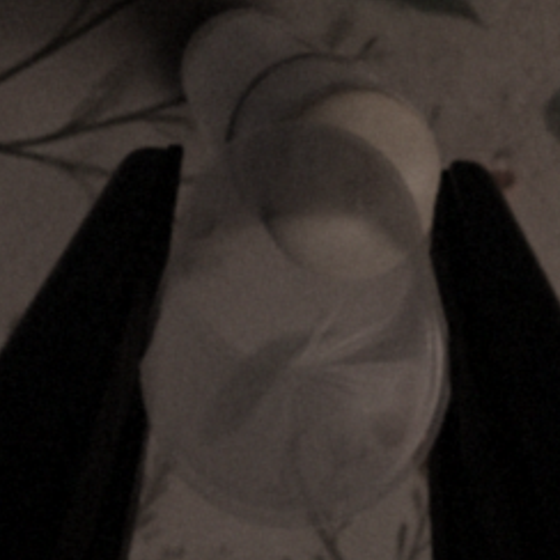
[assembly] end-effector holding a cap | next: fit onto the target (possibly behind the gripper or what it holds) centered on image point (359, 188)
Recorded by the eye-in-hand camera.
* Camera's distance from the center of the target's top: 13.0 cm
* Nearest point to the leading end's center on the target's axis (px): [390, 219]
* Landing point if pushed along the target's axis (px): [276, 211]
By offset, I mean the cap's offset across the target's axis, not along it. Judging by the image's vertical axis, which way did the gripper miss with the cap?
Down
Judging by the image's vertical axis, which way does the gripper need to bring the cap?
Up
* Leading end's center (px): [298, 246]
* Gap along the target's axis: 12.5 mm
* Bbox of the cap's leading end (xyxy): [174, 120, 422, 374]
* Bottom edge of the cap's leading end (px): [298, 374]
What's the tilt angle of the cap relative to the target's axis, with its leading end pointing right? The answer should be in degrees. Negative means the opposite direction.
13
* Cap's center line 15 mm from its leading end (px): [297, 313]
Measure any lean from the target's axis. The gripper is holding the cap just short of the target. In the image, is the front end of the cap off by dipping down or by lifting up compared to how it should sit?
up
